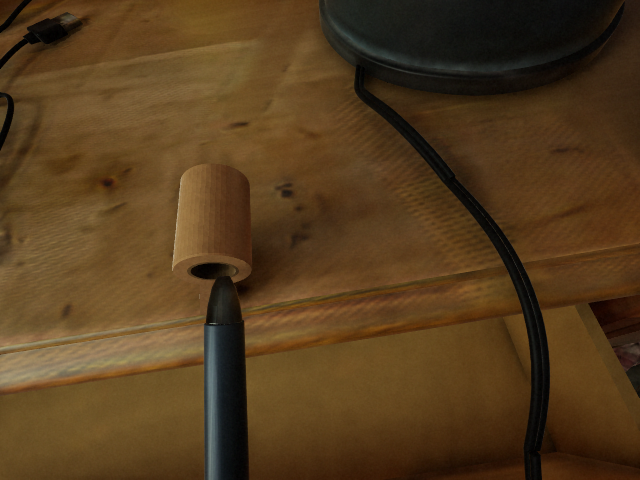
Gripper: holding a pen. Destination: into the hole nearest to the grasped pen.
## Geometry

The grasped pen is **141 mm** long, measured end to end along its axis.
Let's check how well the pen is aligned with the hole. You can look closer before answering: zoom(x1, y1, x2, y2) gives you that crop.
zoom(120, 210, 350, 440)
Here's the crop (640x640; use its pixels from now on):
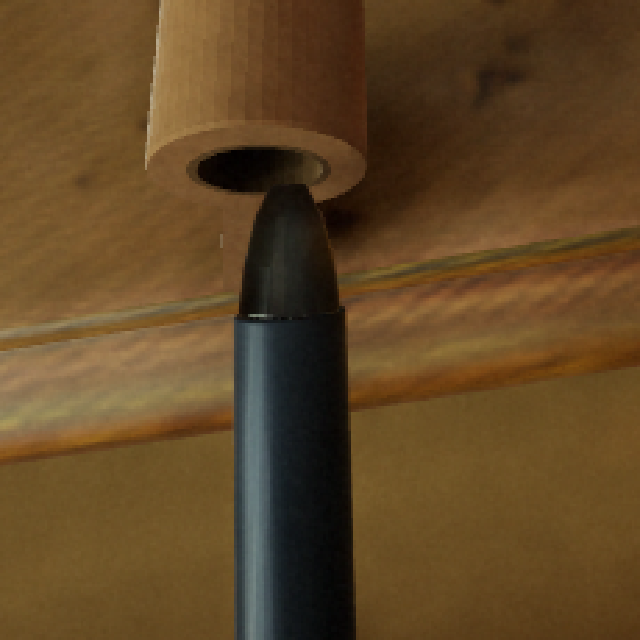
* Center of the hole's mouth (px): [260, 171]
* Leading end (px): [288, 182]
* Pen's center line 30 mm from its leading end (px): [293, 516]
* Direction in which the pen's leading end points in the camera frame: [-0.08, -0.97, 0.22]
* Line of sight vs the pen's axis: 82 degrees
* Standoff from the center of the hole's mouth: 2.5 mm
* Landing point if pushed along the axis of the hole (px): [288, 158]
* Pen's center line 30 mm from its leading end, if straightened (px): [283, 524]
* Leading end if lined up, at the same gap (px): [259, 194]
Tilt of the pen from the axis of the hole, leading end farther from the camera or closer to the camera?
Closer
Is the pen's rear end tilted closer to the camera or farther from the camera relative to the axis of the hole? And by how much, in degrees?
Farther, 15 degrees
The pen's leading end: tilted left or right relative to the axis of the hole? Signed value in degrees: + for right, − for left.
-2
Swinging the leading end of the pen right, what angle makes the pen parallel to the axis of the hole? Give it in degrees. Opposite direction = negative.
2
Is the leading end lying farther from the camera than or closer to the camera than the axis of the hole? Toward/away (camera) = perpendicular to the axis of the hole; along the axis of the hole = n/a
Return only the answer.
Closer
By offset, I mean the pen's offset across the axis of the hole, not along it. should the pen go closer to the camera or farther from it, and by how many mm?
farther from the camera, 3.1 mm
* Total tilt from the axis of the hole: 15 degrees
